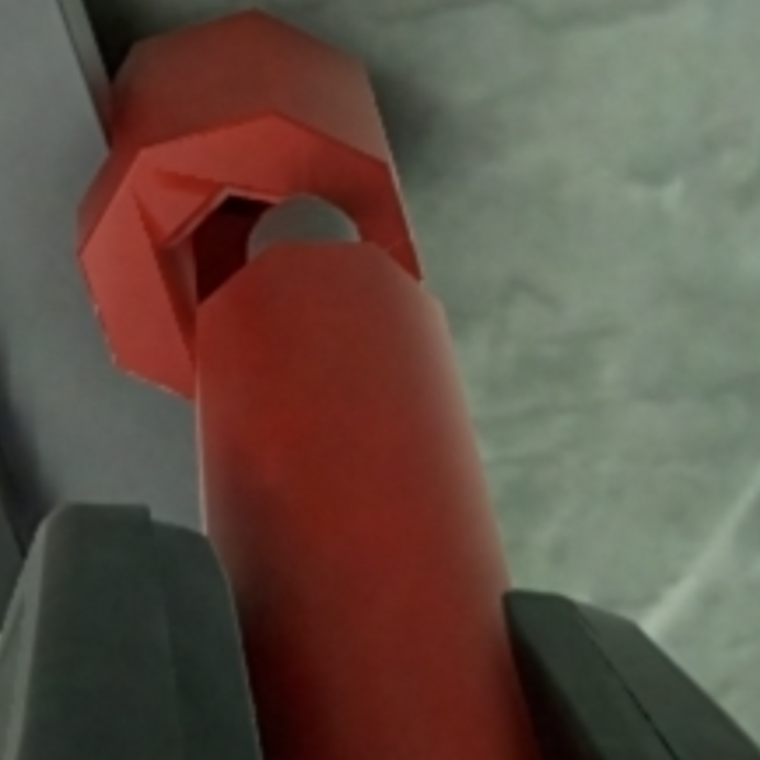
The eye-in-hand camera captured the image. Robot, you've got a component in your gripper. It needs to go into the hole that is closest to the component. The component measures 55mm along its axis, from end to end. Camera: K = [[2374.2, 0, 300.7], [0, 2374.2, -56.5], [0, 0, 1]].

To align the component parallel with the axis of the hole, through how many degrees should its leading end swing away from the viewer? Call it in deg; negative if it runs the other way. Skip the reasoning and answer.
0
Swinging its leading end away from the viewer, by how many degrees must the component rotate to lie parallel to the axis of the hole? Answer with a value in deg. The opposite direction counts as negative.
0
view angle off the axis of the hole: 29°
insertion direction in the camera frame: [-0.08, -0.35, 0.93]
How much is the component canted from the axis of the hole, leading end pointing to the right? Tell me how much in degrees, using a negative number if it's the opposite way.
1
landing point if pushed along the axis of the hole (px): x=297, y=206
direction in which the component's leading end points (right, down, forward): [-0.07, -0.36, 0.93]
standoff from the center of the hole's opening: 2 mm
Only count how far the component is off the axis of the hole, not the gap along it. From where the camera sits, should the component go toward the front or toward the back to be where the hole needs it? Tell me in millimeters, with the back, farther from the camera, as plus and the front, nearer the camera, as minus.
+3 mm
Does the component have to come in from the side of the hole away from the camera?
No
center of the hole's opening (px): x=252, y=269
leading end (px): x=300, y=223
